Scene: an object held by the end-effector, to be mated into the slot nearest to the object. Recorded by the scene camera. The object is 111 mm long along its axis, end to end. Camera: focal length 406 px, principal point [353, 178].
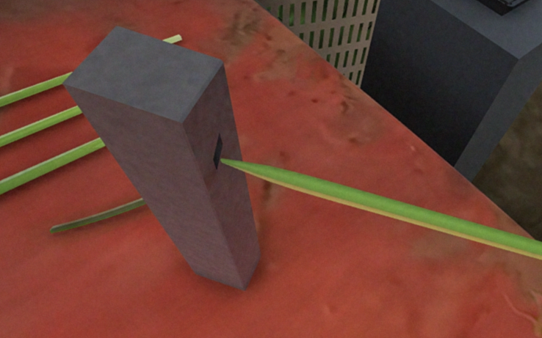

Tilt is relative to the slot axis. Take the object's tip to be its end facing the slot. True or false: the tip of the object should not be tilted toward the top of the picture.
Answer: False
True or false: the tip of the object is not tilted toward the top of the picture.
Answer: True
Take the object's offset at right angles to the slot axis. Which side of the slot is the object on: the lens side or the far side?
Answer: the far side
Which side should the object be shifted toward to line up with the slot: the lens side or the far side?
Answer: the lens side
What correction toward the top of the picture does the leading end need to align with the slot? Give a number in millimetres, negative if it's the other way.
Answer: 1.6
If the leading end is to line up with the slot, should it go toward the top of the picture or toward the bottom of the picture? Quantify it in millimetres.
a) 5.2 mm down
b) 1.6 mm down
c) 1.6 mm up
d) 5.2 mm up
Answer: c
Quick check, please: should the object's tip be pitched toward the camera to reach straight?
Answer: Yes
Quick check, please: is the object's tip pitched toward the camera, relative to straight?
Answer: No
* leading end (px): [220, 159]
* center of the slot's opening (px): [218, 152]
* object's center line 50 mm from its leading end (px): [428, 219]
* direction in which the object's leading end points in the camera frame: [-0.96, -0.27, 0.10]
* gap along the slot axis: 0.4 mm
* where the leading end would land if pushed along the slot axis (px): [218, 159]
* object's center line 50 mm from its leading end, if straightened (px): [423, 227]
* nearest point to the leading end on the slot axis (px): [219, 152]
